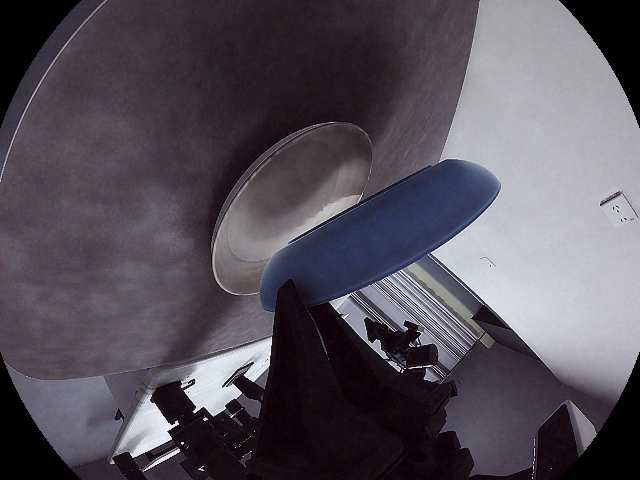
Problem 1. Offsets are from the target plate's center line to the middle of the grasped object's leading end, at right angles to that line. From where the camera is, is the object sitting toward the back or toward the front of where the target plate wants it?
front

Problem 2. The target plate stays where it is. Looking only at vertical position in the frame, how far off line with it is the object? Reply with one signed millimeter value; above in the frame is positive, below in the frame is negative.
+39.5 mm

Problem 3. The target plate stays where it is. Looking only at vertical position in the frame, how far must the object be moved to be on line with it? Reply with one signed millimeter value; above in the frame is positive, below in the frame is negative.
-39.5 mm

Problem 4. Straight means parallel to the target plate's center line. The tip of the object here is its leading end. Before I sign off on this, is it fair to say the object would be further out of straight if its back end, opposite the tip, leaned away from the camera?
Yes

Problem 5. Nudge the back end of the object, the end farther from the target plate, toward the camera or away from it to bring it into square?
Toward the camera

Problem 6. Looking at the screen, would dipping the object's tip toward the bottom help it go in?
Yes

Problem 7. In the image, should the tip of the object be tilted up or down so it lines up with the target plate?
down

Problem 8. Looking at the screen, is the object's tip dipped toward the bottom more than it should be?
No
